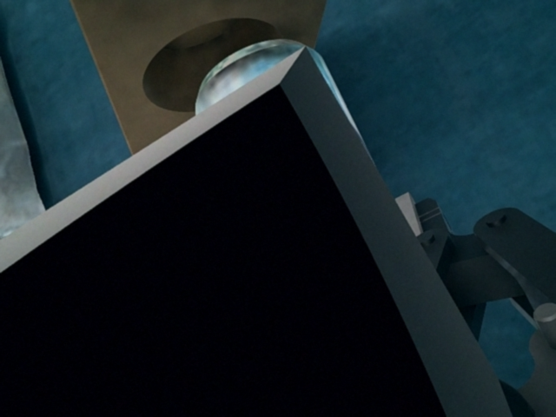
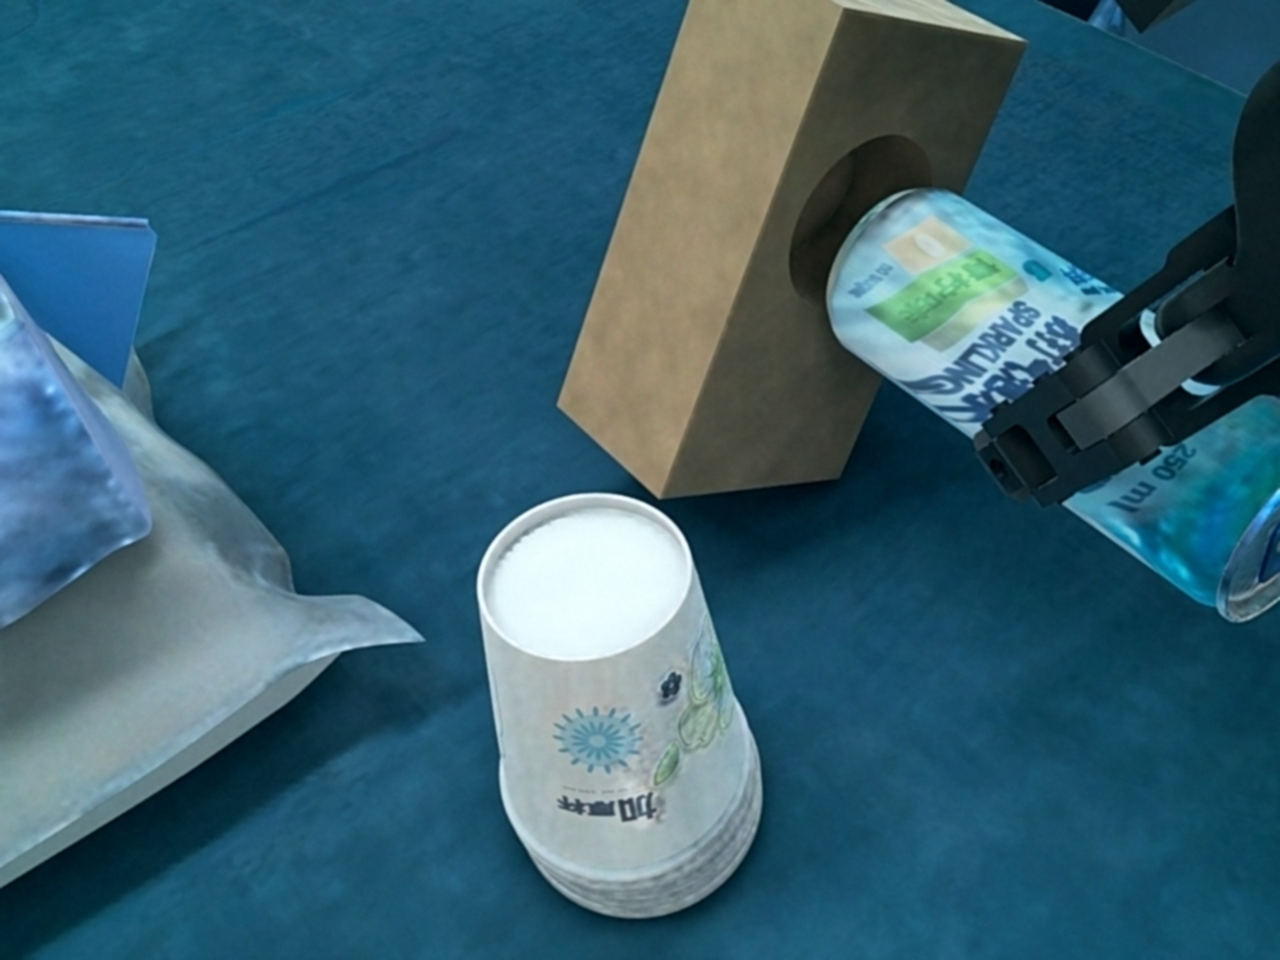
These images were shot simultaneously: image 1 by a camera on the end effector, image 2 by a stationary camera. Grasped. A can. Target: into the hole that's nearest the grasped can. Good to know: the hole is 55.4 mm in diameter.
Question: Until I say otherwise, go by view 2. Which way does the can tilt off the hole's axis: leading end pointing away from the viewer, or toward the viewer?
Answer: toward

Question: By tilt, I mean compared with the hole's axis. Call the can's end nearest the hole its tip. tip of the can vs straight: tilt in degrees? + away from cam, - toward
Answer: -2°

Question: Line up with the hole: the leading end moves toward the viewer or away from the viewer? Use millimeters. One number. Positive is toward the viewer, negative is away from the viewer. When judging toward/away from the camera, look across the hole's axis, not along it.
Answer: +18.5

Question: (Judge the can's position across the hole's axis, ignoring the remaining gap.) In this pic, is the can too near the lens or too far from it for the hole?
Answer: Too far

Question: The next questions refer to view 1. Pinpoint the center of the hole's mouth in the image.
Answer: (215, 70)

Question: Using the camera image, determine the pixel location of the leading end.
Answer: (254, 78)

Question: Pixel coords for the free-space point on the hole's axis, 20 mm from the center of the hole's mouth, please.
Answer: (233, 115)

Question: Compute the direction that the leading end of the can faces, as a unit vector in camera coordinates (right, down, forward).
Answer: [-0.38, -0.89, 0.26]

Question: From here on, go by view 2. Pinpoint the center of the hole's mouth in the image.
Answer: (861, 224)

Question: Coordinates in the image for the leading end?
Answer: (884, 261)

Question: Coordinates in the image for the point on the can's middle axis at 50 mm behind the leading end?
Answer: (1008, 343)

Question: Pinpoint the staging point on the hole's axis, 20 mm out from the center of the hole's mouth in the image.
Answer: (909, 255)

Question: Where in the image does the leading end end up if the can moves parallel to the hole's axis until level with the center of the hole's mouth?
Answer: (882, 260)

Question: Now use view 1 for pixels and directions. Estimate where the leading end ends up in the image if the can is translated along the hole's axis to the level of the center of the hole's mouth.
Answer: (253, 76)

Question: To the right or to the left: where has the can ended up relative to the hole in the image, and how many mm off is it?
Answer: To the right, 12.7 mm

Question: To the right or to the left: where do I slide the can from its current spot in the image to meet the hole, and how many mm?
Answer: To the left, 12.7 mm
